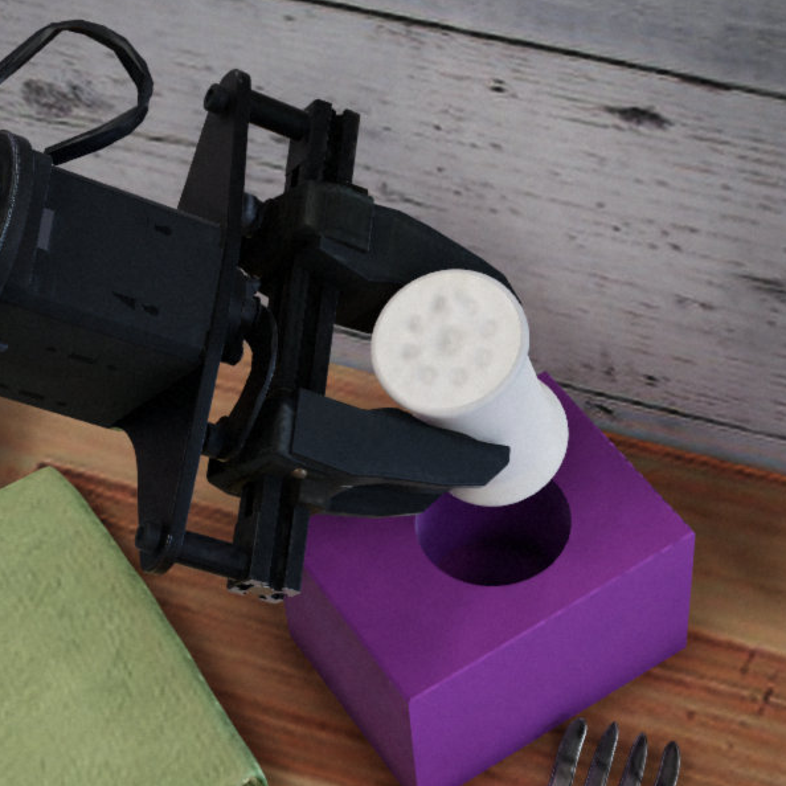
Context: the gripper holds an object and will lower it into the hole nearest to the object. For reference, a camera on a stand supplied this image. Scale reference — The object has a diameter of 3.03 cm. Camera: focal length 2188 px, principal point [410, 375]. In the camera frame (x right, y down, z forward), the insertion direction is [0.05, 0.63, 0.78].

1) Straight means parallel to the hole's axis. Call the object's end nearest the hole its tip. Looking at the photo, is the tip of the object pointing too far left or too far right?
It's pointing too far right.
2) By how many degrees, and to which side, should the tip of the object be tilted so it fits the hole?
10° to the left
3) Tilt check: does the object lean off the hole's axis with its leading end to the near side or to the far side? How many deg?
Far side, 15°
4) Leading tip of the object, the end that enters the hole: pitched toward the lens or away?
Away
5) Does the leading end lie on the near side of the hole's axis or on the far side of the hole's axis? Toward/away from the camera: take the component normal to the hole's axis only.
Far side
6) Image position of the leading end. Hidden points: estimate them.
[497, 440]
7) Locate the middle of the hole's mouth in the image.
[493, 520]
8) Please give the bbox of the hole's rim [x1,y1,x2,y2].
[415, 458, 570, 585]
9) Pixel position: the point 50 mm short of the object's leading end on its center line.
[448, 341]
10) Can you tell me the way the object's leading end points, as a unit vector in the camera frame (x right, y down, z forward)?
[0.22, 0.40, 0.89]
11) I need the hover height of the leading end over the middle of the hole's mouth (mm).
15 mm
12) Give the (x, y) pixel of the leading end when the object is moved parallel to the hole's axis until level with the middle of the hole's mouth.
[498, 484]
